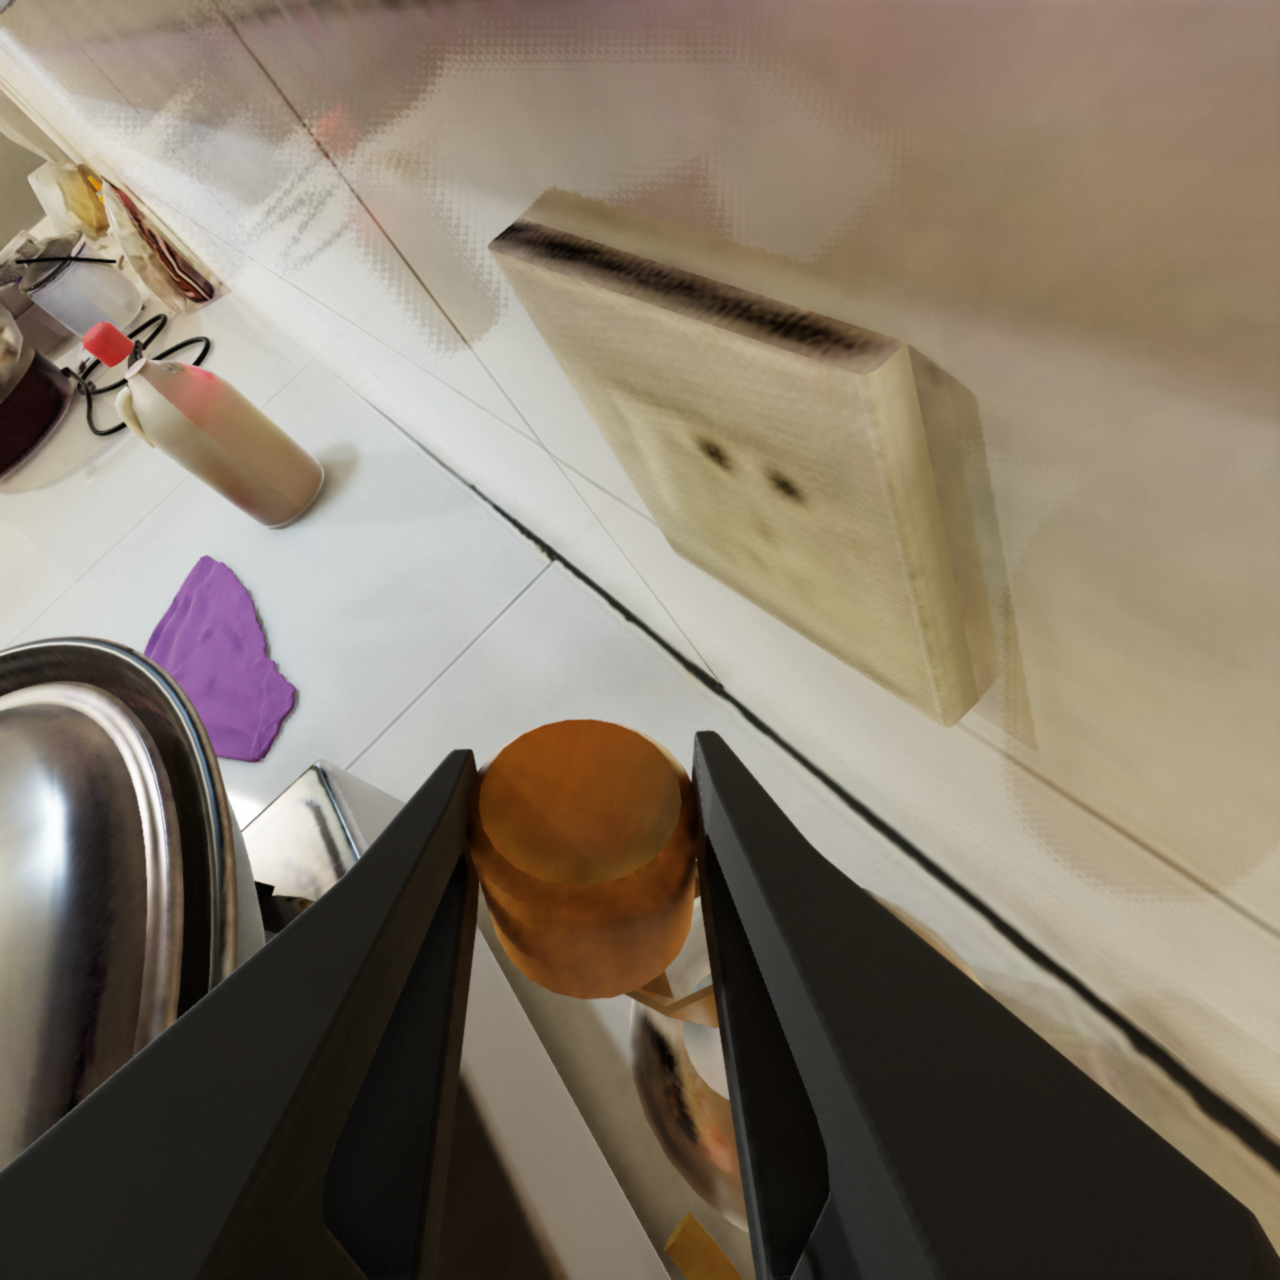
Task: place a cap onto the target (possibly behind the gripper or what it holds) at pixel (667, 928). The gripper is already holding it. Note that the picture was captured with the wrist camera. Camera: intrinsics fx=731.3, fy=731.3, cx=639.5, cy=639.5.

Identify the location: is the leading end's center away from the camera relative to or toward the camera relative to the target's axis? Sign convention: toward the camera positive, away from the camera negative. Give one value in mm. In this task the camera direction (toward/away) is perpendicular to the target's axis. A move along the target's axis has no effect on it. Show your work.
Leading end at (593, 896), target at (667, 928)
Gap along the axis ≈ 19.6 mm
Pushed straight on, it lands at (641, 919)
Its miss has a component of 27.6 px away from the camera
Scale that way ≈ 4.89 px/mm
Offset = 27.6 / 4.89 = 5.6 mm
Answer: -5.6
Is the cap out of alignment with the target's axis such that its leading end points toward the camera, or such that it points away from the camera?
away
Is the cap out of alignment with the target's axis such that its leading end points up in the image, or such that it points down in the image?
down
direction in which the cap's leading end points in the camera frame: [-0.04, 0.75, 0.67]
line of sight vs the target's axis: 25°
